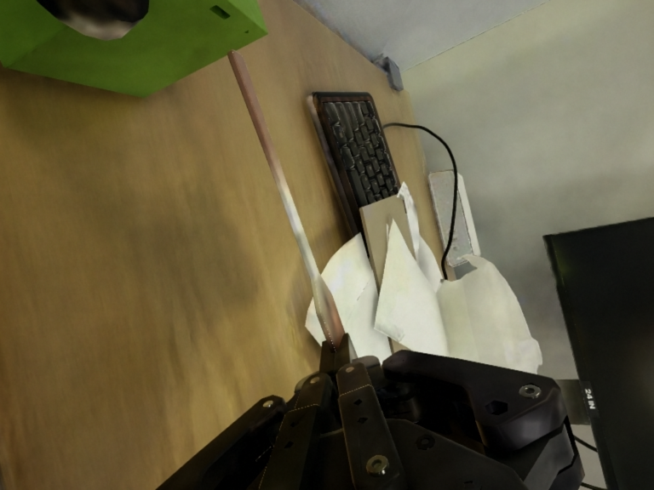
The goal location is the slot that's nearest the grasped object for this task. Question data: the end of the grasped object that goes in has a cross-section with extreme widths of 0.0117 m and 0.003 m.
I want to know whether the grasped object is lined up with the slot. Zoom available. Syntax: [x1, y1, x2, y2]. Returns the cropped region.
[140, 0, 300, 160]
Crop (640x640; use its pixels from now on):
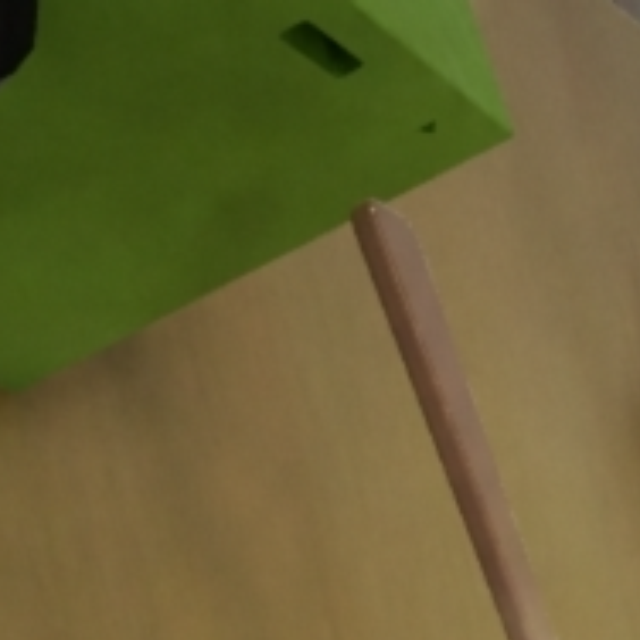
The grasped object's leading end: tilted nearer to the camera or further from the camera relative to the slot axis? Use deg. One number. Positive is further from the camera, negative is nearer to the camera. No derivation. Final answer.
-1
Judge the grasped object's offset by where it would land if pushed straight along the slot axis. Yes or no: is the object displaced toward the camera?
No
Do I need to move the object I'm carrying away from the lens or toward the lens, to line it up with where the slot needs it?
I need to move it toward the lens.
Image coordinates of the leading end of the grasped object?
(378, 210)
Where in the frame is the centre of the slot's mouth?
(322, 50)
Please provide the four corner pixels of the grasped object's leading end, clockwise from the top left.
(342, 202), (367, 189), (411, 217), (388, 229)
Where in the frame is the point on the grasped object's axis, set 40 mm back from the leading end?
(509, 575)
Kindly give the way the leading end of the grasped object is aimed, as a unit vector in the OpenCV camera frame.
[-0.33, -0.93, -0.15]
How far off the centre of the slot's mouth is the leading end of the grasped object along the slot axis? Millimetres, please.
14.9 mm
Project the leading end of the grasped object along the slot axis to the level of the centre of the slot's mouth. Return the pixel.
(326, 67)
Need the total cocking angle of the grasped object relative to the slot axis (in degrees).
1°
